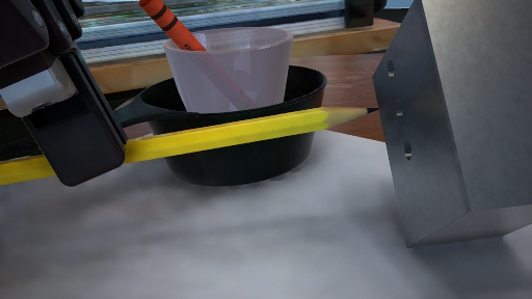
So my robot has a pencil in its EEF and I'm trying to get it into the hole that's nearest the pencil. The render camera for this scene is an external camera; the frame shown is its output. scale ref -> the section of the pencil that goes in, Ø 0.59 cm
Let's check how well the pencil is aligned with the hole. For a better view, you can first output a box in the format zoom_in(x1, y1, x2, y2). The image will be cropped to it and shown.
zoom_in(290, 40, 420, 170)
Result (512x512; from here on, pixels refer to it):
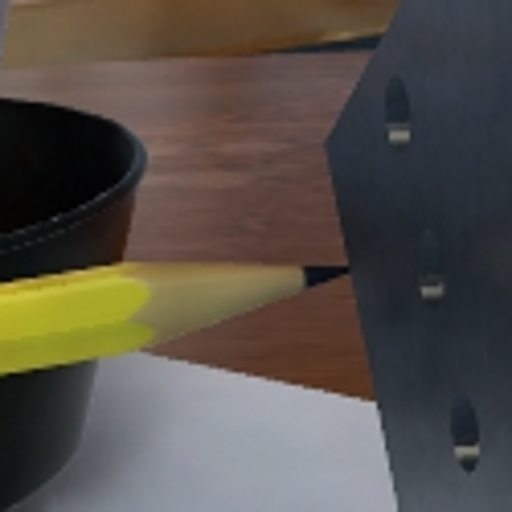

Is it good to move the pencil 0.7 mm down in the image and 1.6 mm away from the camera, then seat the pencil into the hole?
Not yet. That move goes the wrong way. Tilt the pencil's tail end 4° up in the image and 2° towards the camera, pivoting on its leading end. Shift the pencil 0.7 mm down in the image and 1.6 mm towards the camera. Then guide it straight in.

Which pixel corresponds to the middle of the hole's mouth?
(430, 269)

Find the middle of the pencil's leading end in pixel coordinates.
(352, 269)

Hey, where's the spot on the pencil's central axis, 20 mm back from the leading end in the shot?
(121, 308)

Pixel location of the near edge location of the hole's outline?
(443, 268)

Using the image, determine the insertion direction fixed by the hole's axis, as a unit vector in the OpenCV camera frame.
[0.99, -0.11, 0.11]

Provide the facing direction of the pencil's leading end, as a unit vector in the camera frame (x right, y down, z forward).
[0.98, -0.17, 0.06]

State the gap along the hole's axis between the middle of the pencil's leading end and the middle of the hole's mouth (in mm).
6.3 mm

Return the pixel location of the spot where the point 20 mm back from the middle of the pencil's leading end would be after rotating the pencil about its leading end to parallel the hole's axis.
(121, 292)

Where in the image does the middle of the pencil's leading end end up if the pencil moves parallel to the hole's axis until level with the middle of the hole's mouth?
(423, 261)

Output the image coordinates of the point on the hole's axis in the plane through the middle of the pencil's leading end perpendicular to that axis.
(358, 277)

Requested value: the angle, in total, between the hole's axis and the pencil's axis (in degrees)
4°
